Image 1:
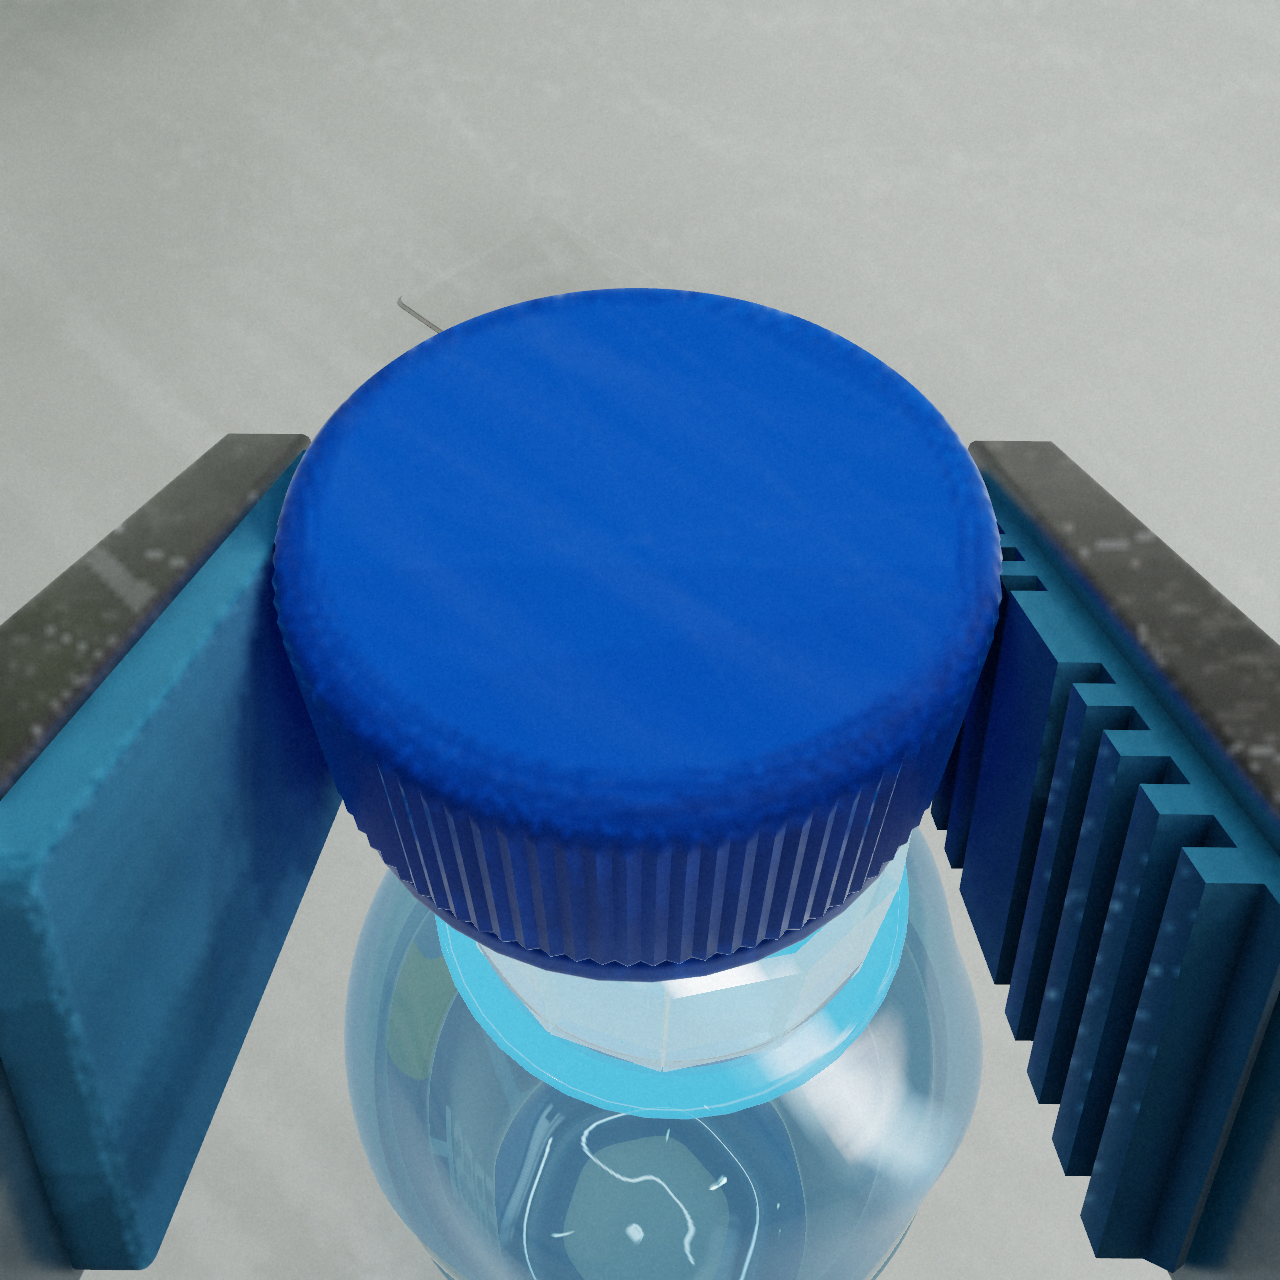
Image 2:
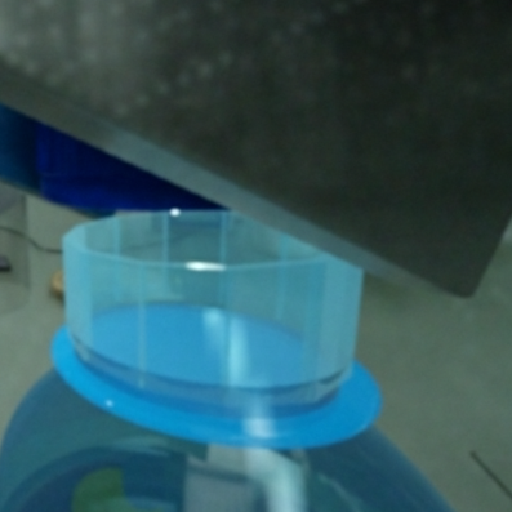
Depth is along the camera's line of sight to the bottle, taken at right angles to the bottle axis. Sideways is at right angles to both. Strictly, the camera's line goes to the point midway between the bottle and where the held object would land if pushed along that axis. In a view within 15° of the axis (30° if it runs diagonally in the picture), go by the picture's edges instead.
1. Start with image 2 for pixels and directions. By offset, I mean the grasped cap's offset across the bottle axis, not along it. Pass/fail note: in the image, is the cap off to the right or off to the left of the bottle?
Off to the left

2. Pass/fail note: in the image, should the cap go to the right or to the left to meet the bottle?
To the right

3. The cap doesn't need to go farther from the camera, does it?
No, it doesn't.

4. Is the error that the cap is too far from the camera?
Yes

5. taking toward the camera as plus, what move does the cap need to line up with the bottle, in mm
+2.8 mm
